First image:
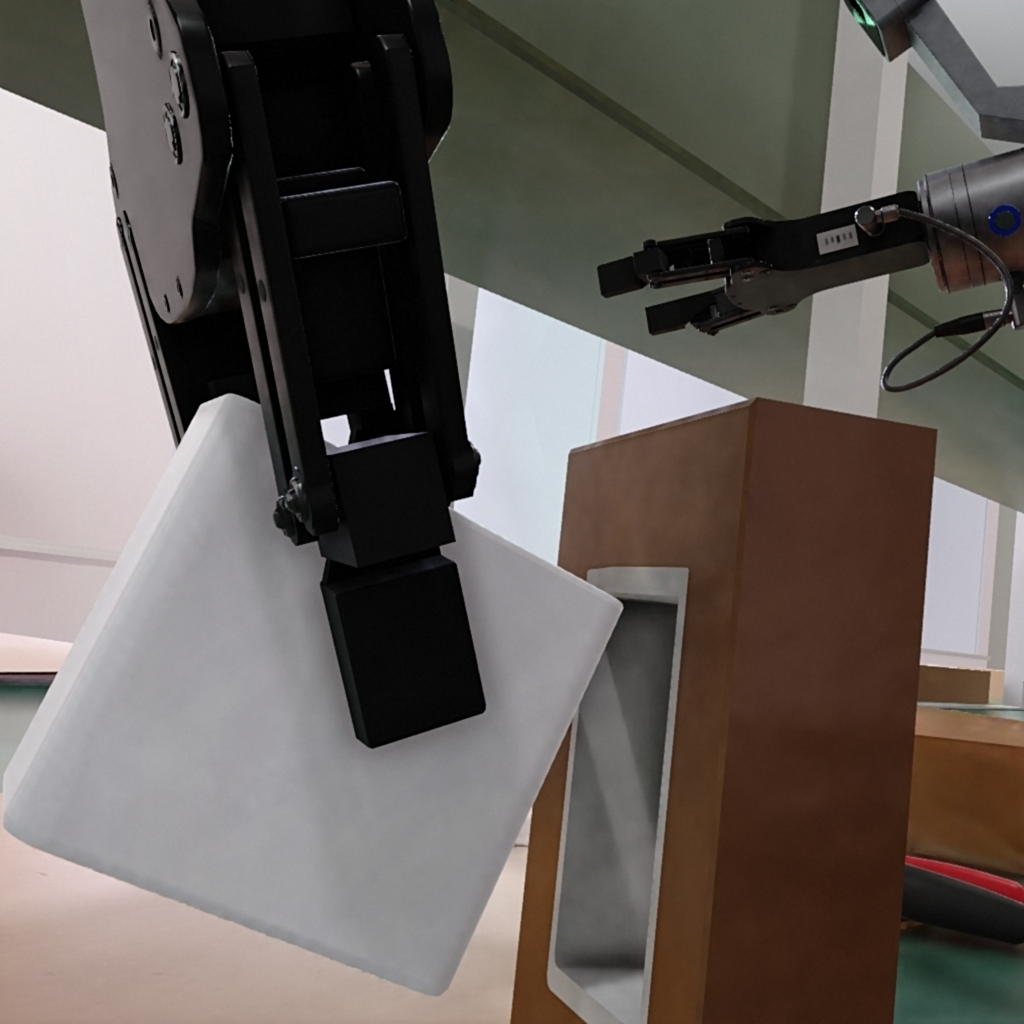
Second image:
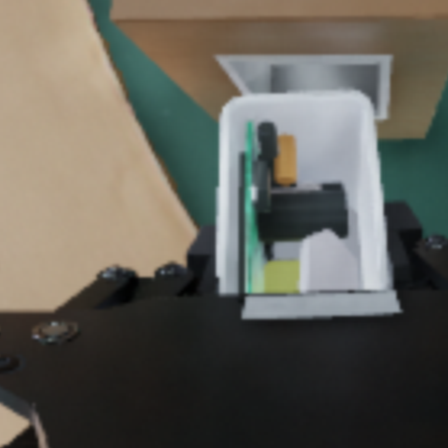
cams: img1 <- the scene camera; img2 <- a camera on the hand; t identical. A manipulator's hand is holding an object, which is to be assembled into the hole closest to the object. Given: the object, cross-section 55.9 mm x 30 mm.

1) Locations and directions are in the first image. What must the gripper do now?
Swing the object's back end 18° toward the bottom of the picture and 8° further from the camera, pivoting on its leading end. Roll it 3° anticlockwise, as seen from its back end. Move the object 1.0 mm toward the bottom of the picture and 2.5 mm nearer to the camera. Then push it straight in.
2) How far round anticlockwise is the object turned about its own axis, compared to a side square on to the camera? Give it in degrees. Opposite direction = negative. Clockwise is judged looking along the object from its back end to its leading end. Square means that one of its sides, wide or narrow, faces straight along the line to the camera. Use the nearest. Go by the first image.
-3
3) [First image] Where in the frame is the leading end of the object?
(504, 777)
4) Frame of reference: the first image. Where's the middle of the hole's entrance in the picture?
(611, 791)
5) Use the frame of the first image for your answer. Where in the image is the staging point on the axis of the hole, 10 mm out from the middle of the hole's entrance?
(546, 787)
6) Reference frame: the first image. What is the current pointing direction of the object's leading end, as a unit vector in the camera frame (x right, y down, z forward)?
[0.82, 0.45, 0.35]
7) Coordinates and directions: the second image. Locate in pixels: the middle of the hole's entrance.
(315, 93)
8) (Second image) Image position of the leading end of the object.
(302, 157)
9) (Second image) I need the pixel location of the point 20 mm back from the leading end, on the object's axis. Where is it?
(305, 236)
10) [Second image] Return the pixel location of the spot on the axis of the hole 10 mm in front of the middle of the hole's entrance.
(314, 135)
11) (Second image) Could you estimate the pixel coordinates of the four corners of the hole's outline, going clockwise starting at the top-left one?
(227, 60), (380, 59), (379, 117), (268, 117)
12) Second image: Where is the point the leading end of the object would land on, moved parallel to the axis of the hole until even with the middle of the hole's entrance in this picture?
(303, 93)
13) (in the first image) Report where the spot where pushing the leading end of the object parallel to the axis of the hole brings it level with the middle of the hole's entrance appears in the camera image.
(605, 784)
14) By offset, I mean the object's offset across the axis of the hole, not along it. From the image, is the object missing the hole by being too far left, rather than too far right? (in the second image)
Yes
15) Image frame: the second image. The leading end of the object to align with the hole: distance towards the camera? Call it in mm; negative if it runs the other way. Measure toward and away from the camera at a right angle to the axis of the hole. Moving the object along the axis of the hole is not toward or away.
-0.4
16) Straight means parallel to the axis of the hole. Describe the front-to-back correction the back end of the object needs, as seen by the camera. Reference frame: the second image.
Leaning away from the camera
